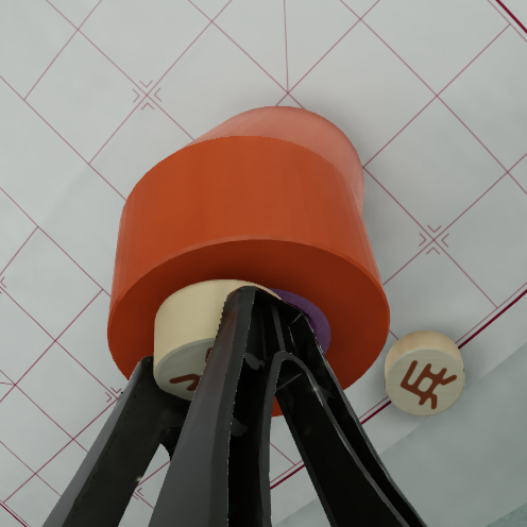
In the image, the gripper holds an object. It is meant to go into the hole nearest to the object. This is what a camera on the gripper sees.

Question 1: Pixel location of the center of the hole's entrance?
(250,344)
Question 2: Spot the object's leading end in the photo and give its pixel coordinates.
(222,318)
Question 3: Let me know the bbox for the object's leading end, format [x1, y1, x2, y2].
[155, 276, 289, 354]
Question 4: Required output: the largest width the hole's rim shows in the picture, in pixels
137
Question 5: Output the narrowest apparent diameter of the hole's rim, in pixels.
86
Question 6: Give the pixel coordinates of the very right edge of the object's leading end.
(289,314)
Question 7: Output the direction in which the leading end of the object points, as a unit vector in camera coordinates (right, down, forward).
[-0.05, -0.73, 0.68]
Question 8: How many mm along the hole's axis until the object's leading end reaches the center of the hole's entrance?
3 mm
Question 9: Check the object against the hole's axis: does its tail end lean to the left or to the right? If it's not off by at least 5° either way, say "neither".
neither
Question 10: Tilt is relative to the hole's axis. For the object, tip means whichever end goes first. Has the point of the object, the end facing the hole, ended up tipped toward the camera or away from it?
Toward the camera
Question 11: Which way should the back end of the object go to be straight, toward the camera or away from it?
Toward the camera, by 6°.
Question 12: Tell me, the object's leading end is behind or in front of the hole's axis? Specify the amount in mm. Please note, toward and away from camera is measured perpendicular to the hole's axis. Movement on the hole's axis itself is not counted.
12 mm in front
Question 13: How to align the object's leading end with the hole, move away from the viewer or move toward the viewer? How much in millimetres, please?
12 mm away
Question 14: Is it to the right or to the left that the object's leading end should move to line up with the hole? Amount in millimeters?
5 mm right
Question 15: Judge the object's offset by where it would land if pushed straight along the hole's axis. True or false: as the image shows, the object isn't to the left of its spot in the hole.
False
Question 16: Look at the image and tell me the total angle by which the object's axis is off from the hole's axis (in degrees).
6
